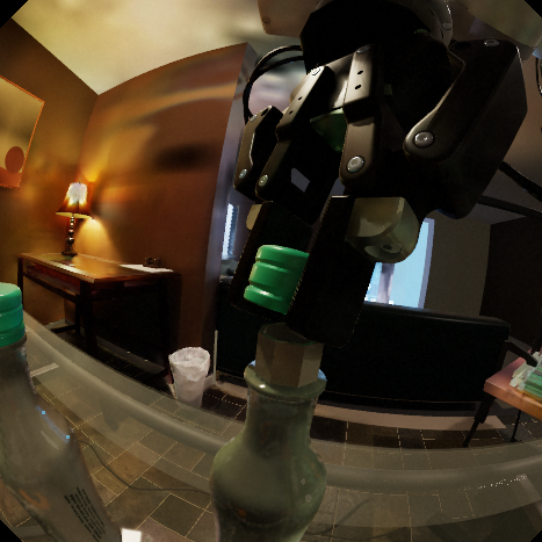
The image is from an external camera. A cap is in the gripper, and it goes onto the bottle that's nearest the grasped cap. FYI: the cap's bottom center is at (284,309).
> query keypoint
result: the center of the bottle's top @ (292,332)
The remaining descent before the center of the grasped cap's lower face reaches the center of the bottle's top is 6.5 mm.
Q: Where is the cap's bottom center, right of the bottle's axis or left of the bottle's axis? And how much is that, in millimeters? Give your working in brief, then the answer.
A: Bottom at (284,309), bottle at (292,332)
Gap along the axis ≈ 6.5 mm
Pushed straight on, it lands at (281,329)
Its miss has a component of 11.1 px left
Scale that way ≈ 3.26 px/mm
Offset = 11.1 / 3.26 = 3.4 mm
Answer: 3.4 mm left
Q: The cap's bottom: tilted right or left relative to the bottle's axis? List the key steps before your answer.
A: Bottom at (284,309)
10 mm back along its center line: (293,278)
If it were straight, that would be at (288,277)
The difference has a component of 5.5 px right
At about 3.32 px/mm, that's 5.5 / 3.32 = 1.7 mm
Its top leans asin(1.7 / 10) = 10° that way, so its bottom points left
Answer: Left
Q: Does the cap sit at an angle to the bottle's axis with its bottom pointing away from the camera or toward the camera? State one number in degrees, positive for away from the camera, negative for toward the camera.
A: -9
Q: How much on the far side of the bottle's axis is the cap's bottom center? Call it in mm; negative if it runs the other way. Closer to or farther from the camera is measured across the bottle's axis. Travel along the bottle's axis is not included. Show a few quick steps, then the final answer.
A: Bottom at (284,309), bottle at (292,332)
Gap along the axis ≈ 6.5 mm
Pushed straight on, it lands at (281,329)
Its miss has a component of 1.7 px away from the camera
Scale that way ≈ 1.01 px/mm
Offset = 1.7 / 1.01 = 1.7 mm
Answer: +1.7
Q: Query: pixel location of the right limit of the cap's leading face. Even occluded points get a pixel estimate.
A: (324,321)
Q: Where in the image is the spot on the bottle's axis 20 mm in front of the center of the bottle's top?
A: (301,267)
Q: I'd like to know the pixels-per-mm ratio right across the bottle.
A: 3.3
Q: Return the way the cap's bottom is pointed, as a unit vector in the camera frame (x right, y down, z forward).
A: [-0.29, 0.96, -0.04]
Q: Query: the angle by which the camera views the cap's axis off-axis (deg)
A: 85
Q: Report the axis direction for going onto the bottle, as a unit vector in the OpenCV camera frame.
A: [-0.12, 0.99, 0.10]
